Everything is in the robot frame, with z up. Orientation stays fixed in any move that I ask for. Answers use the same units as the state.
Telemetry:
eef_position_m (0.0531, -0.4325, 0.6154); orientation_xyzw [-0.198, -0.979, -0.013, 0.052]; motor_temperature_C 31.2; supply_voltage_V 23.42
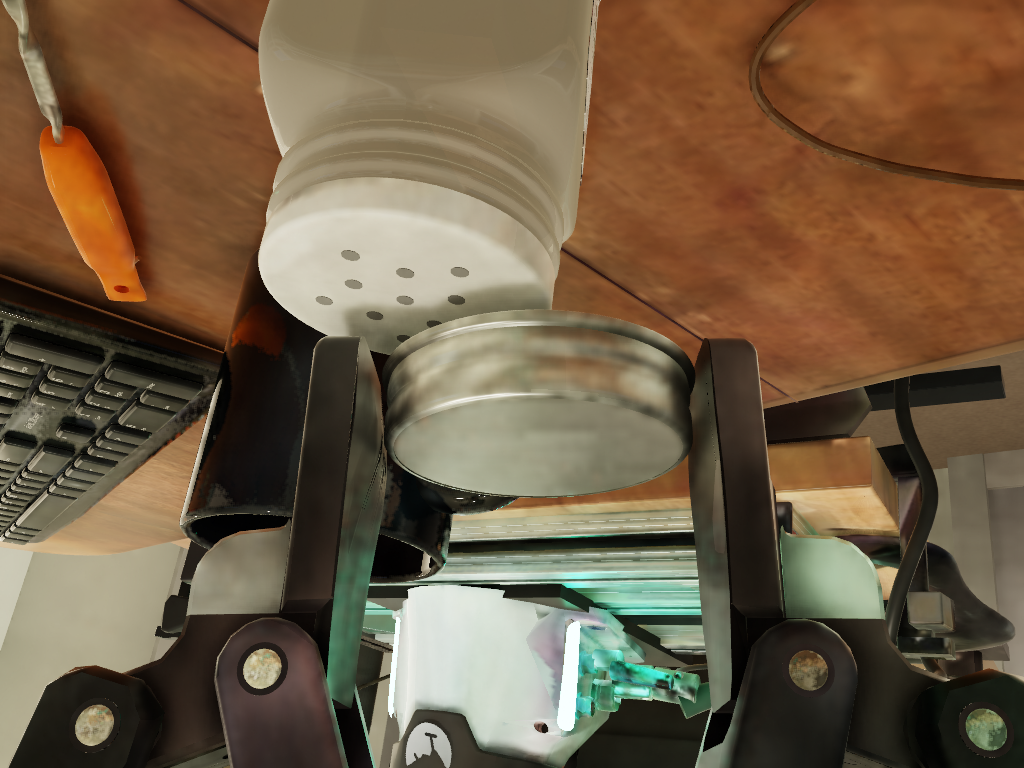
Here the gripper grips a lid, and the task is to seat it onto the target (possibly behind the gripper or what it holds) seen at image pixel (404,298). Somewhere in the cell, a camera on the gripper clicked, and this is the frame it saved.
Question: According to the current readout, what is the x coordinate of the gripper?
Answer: 0.0531
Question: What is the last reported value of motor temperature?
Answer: 31.2 C
